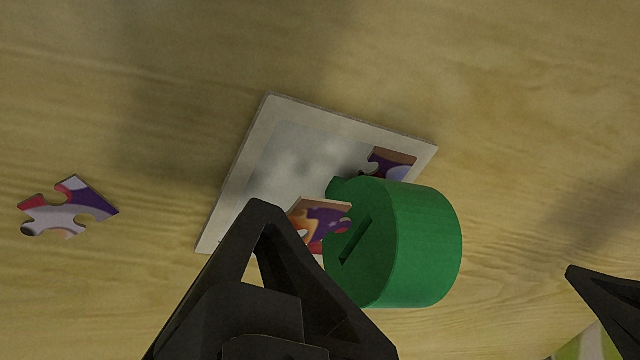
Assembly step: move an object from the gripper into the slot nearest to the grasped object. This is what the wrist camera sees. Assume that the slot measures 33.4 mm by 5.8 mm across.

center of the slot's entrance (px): (354, 240)
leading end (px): (349, 226)
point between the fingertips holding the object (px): (260, 210)
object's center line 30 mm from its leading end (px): (300, 221)
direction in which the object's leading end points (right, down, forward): [0.75, 0.14, 0.64]
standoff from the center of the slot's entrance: 7 mm
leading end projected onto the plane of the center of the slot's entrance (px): (360, 227)
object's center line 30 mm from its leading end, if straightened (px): (294, 220)
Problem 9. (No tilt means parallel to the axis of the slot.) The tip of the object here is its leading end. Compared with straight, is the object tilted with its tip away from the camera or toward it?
It's tilted with its tip away from the camera.
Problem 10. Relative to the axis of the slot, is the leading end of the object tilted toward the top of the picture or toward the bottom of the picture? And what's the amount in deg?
0°
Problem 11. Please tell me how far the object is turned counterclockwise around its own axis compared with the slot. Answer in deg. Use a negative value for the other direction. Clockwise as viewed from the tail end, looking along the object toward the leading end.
-5
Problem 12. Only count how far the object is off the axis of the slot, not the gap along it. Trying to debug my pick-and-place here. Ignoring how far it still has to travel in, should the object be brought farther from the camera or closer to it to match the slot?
Farther
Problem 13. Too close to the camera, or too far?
Too close.
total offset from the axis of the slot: 8 mm
